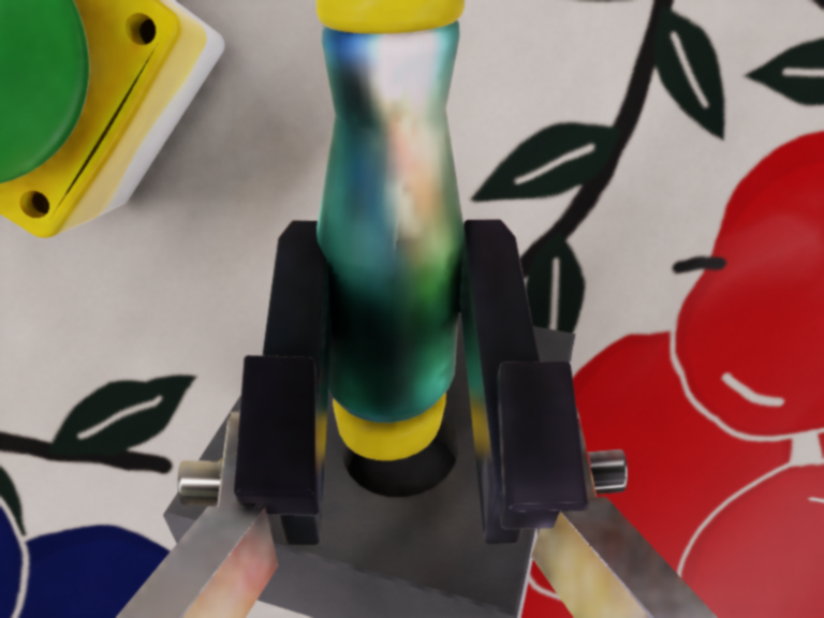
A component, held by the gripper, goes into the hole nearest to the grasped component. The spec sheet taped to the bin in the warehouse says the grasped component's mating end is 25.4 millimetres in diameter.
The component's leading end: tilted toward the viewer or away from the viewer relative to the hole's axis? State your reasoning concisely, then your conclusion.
If it were straight, the component would be seen about 39° from end-on
It's seen about 48° from end-on
Its tail end leans 48 - 39 = 9° away from the viewer, so its leading end points toward the viewer
Answer: Toward
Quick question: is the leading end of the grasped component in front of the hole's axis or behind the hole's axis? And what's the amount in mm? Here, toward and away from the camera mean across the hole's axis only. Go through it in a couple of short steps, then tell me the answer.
Leading end at x=389, y=428, hole at x=400, y=445
Gap along the axis ≈ 8.9 mm
Pushed straight in, it lands at x=391, y=452
Its miss has a component of 6.1 px toward the viewer
Scale that way ≈ 3.44 px/mm
Offset = 6.1 / 3.44 = 1.8 mm
Answer: 1.8 mm in front
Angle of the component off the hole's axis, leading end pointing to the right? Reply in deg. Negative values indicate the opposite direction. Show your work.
Leading end at x=389, y=428
50 mm back along its center line: x=377, y=229
If it were straight, that would be at x=374, y=252
The difference has a component of 4.9 px to the right
At about 5.44 px/mm, that's 4.9 / 5.44 = 0.9 mm
Its tail end leans asin(0.9 / 50) = 1° that way, so its leading end points to the left
Answer: -1
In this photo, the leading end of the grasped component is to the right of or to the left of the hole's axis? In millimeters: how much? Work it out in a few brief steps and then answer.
Leading end at x=389, y=428, hole at x=400, y=445
Gap along the axis ≈ 8.9 mm
Pushed straight in, it lands at x=391, y=452
Its miss has a component of 8.9 px to the left
Scale that way ≈ 4.24 px/mm
Offset = 8.9 / 4.24 = 2.1 mm
Answer: 2.1 mm left
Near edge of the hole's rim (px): x=404, y=497
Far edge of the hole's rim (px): x=396, y=400
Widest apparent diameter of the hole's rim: 117 px
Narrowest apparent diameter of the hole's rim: 96 px
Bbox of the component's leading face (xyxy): [340, 396, 438, 465]
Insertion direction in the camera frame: [0.04, 0.75, 0.67]
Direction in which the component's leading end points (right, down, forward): [0.03, 0.84, 0.54]
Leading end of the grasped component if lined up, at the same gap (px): x=398, y=421
